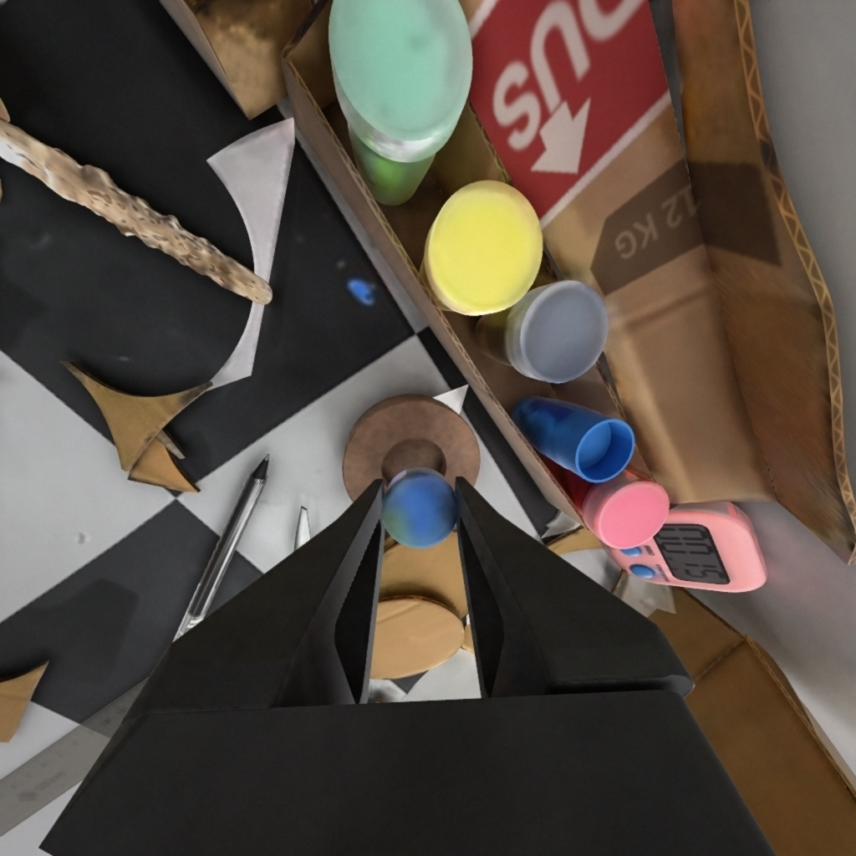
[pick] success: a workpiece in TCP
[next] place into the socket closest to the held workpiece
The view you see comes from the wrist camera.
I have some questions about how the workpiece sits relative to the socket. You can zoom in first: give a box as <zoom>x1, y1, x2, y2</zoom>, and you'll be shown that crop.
<zoom>350, 430, 500, 580</zoom>
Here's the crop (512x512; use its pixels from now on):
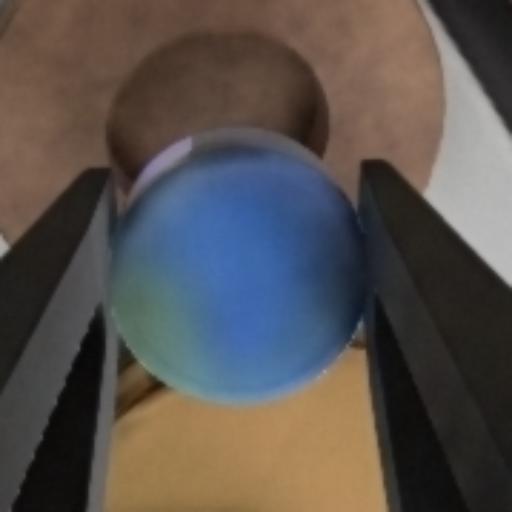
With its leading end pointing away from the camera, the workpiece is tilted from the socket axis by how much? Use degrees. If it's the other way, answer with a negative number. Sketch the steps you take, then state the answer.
Leading end at (236, 245)
10 mm back along its center line: (239, 272)
If it were straight, that would be at (251, 292)
The difference has a component of 20.9 px closer to the camera
At about 7.78 px/mm, that's 20.9 / 7.78 = 2.7 mm
Its rear end leans asin(2.7 / 10) = 16° that way, so its leading end points farther from the camera
Final answer: 16
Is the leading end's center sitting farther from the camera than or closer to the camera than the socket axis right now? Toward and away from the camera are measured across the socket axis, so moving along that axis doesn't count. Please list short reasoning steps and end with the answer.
Leading end at (236, 245), socket at (219, 133)
Gap along the axis ≈ 14.0 mm
Pushed straight in, it lands at (219, 190)
Its miss has a component of 53.1 px farther from the camera
Scale that way ≈ 6.83 px/mm
Offset = 53.1 / 6.83 = 7.8 mm
Final answer: farther
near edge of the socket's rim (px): (186, 33)
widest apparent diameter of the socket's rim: 227 px
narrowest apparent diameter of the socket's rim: 203 px
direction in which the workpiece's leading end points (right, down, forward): [-0.06, -0.05, 1.00]
